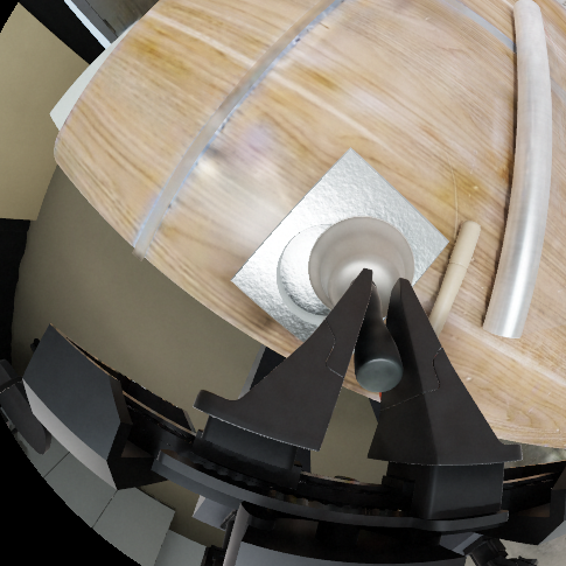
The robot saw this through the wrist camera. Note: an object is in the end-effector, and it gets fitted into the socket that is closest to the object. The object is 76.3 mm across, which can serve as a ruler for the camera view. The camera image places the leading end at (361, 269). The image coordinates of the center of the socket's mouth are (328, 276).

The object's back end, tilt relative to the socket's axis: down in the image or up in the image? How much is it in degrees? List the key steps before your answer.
Leading end at (361, 269)
50 mm back along its center line: (365, 291)
If it were straight, that would be at (377, 280)
The difference has a component of 10.5 px down in the image
At about 1.82 px/mm, that's 10.5 / 1.82 = 5.8 mm
Its back end leans asin(5.8 / 50) = 7° that way, so its leading end points up in the image
Final answer: 7 degrees down
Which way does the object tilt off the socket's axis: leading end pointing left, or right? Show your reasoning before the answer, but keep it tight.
Leading end at (361, 269)
50 mm back along its center line: (365, 291)
If it were straight, that would be at (377, 280)
The difference has a component of 11.9 px left
At about 1.83 px/mm, that's 11.9 / 1.83 = 6.5 mm
Its back end leans asin(6.5 / 50) = 7° that way, so its leading end points right
Final answer: Right
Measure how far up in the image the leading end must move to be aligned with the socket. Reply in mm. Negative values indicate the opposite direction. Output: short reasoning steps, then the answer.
Leading end at (361, 269), socket at (328, 276)
Gap along the axis ≈ 8.3 mm
Pushed straight in, it lands at (359, 267)
Its miss has a component of 8.3 px up in the image
Scale that way ≈ 1.35 px/mm
Offset = 8.3 / 1.35 = 6.1 mm
Final answer: -6.1
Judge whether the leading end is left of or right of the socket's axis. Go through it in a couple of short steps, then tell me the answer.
Leading end at (361, 269), socket at (328, 276)
Gap along the axis ≈ 8.3 mm
Pushed straight in, it lands at (359, 267)
Its miss has a component of 31.3 px right
Scale that way ≈ 1.36 px/mm
Offset = 31.3 / 1.36 = 23.0 mm
Final answer: Right
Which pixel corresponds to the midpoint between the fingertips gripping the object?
(386, 278)
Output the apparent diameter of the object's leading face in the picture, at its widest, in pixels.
106
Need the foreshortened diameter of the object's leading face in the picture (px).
102
